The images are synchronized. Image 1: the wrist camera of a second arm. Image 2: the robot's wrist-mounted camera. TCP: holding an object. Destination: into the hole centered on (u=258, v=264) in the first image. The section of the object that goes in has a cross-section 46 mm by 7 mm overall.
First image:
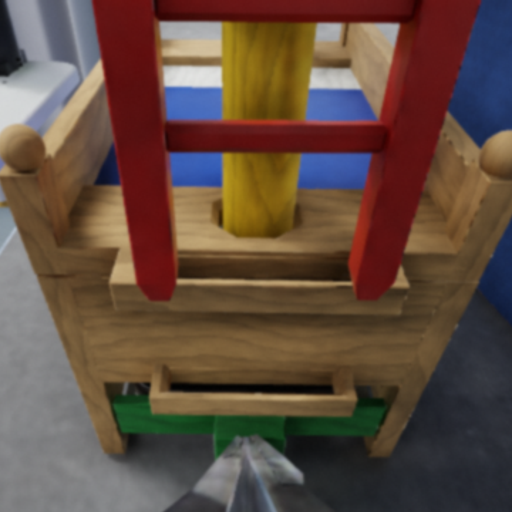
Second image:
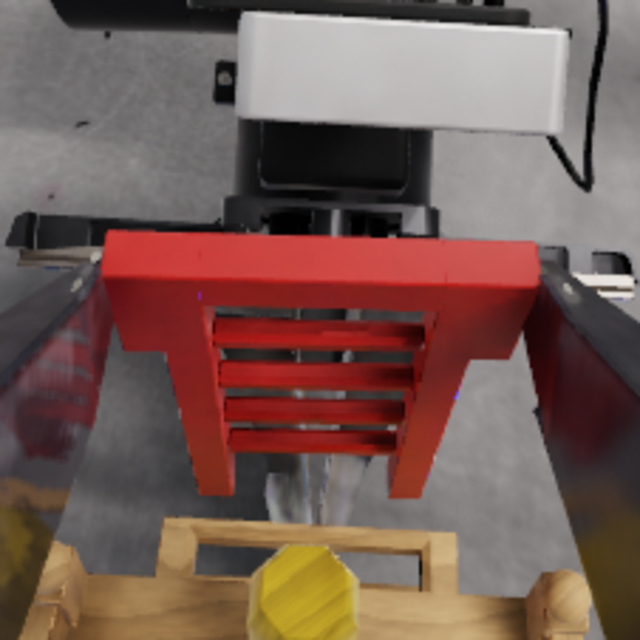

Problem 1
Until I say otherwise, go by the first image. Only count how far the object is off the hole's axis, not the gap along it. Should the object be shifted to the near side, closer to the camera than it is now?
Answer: No
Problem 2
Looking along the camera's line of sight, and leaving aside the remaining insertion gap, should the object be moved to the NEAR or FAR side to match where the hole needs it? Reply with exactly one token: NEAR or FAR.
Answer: FAR
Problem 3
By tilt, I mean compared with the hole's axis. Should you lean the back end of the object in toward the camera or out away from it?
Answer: toward
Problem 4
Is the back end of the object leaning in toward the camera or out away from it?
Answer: away
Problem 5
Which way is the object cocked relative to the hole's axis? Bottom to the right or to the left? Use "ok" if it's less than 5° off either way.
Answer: ok
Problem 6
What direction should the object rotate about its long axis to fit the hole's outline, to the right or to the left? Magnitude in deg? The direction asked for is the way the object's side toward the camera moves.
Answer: 2° left
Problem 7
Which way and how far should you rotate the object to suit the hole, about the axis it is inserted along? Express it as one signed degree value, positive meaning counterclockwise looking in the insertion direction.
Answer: -2°
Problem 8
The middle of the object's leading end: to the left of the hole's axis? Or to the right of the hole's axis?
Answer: right
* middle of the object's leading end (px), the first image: (263, 295)
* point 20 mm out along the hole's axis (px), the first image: (263, 175)
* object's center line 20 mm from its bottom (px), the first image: (270, 195)
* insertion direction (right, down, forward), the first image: [-0.01, 0.69, 0.72]
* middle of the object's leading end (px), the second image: (310, 487)
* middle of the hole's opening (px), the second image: (308, 559)
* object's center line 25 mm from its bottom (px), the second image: (312, 448)
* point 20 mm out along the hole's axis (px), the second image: (310, 525)
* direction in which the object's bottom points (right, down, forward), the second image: [-0.04, 0.61, 0.79]
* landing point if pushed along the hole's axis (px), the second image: (310, 492)
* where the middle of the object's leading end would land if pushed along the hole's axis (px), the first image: (262, 306)
